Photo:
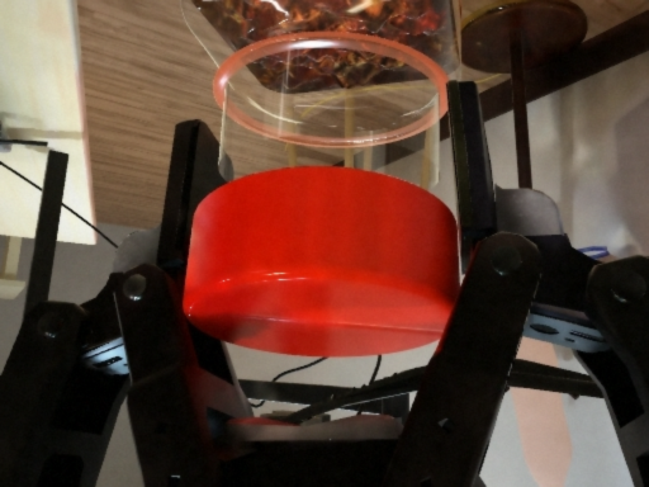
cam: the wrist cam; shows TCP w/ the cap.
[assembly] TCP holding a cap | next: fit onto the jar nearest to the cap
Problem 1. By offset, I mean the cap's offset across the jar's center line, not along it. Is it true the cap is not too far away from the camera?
Yes
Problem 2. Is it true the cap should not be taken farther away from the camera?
No
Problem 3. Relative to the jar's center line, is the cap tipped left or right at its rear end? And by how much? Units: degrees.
0 degrees
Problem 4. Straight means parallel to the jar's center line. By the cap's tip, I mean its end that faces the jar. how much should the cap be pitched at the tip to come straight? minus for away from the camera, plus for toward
+13°
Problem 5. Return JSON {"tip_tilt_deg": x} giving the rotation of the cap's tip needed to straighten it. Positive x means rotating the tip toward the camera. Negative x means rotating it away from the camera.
{"tip_tilt_deg": 13}
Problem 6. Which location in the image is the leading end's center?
(324,236)
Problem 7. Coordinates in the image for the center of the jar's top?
(332,105)
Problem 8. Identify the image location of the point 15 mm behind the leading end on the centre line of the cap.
(322,301)
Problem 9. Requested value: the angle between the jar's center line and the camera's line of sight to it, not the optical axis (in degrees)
64
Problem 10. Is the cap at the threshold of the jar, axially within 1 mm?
no
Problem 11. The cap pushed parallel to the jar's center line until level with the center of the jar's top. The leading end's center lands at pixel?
(330,96)
